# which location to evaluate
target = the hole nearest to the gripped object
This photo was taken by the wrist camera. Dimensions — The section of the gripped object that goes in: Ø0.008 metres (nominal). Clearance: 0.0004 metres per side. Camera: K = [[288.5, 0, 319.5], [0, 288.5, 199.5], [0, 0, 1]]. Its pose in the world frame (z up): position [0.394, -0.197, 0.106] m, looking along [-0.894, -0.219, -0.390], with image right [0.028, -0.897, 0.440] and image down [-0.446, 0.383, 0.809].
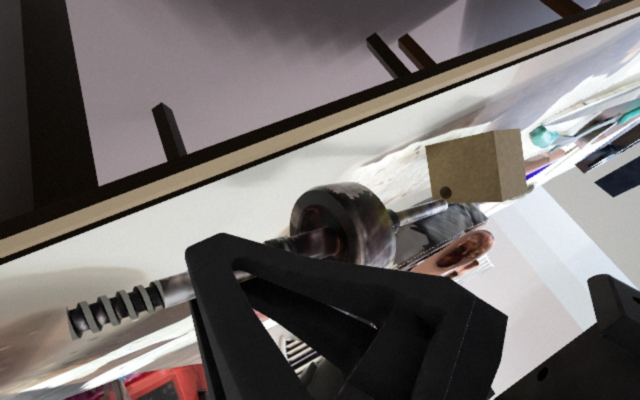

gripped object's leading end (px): (442, 204)
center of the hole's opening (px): (445, 192)
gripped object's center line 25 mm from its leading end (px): (421, 211)
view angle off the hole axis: 32.7 degrees
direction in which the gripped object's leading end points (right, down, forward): [0.76, -0.15, 0.63]
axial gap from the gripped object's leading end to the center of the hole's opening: 14.8 mm
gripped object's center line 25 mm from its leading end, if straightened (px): (418, 212)
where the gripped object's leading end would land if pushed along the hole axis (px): (455, 200)
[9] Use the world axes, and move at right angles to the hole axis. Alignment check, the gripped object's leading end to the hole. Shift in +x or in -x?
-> -x
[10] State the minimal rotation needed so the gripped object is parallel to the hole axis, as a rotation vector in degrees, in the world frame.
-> [-2, 1, 5]
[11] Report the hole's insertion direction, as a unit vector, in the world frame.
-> [-0.40, -0.92, 0.00]
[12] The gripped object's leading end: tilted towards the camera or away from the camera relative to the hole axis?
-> away
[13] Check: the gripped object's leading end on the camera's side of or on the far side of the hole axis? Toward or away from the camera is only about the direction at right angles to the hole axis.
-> camera's side
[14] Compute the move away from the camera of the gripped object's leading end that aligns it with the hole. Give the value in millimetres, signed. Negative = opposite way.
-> 4.7
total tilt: 5.2 degrees
